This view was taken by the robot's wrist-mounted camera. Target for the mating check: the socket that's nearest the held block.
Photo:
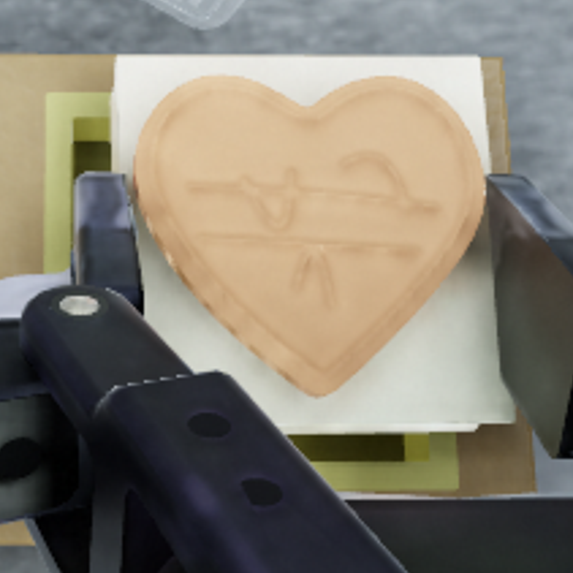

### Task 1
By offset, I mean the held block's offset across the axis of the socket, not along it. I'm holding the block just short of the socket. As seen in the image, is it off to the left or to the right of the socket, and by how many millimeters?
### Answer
To the right, 5.7 mm
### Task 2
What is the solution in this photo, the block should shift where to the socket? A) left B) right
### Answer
A
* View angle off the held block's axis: 16°
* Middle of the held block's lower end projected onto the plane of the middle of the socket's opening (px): [283, 261]
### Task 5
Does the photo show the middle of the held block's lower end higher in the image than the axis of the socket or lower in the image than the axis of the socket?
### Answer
Higher
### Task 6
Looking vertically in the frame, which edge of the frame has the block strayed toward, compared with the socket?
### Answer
The top edge
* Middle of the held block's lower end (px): [285, 259]
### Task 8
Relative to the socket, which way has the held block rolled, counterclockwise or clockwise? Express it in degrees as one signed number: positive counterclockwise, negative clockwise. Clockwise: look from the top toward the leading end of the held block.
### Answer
1
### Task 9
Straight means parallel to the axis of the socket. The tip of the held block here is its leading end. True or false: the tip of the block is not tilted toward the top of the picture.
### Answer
True
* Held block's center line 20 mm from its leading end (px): [313, 228]
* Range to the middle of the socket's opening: 18.3 cm
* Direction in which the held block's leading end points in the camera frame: [-0.04, 0.26, 0.97]
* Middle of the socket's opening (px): [246, 284]
